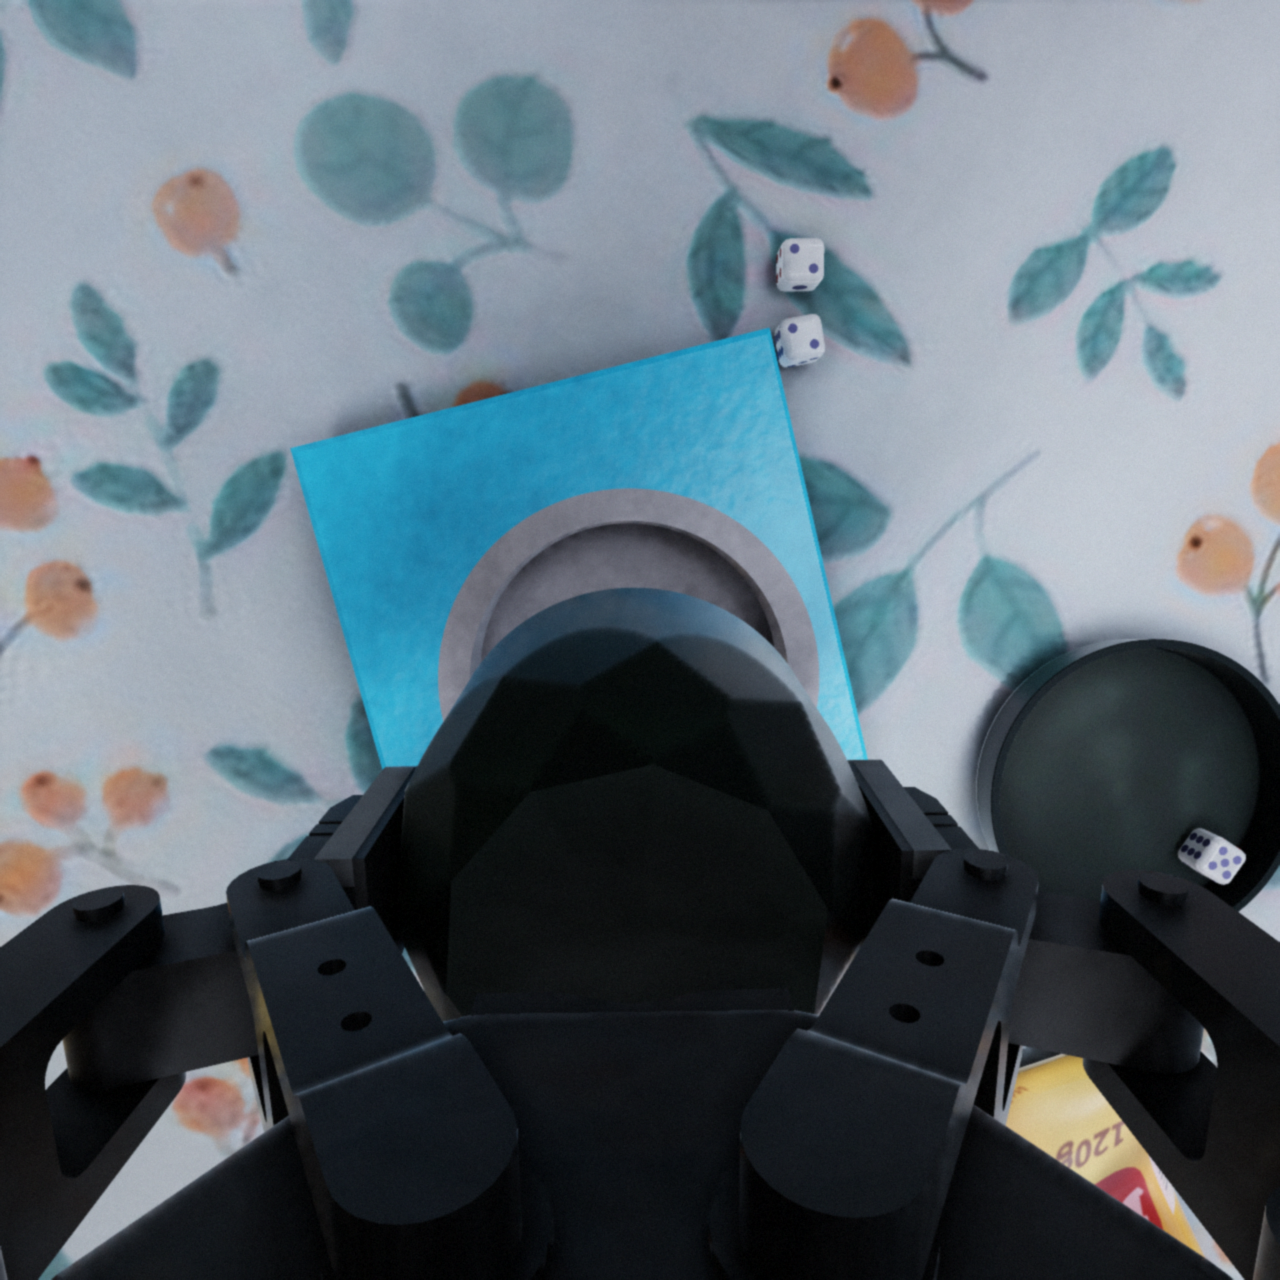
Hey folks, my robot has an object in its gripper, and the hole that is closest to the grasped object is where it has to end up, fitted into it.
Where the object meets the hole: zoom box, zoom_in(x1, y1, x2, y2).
zoom_in(340, 310, 1020, 990)
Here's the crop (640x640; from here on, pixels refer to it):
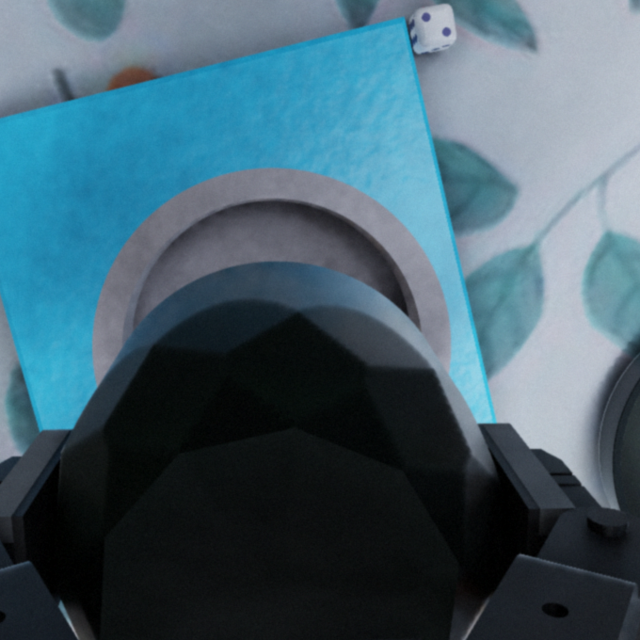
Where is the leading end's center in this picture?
[276, 437]
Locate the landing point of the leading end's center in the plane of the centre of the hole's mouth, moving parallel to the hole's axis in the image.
[274, 402]
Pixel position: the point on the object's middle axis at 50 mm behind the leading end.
[277, 544]
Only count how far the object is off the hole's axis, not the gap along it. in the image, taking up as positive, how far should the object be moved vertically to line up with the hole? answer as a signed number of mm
+13.9 mm
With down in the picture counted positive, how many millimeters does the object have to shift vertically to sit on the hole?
-13.9 mm
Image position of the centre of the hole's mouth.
[272, 349]
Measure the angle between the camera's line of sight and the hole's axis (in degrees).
8°
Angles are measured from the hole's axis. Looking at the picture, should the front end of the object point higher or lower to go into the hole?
lower
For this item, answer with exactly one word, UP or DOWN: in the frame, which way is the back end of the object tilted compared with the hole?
DOWN
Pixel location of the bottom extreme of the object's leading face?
[276, 599]
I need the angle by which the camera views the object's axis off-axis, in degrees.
19°
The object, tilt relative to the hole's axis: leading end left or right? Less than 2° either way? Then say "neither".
neither
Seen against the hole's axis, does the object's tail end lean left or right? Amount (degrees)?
left, 1°
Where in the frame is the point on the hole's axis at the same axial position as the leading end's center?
[274, 373]
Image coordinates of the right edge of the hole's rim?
[421, 349]
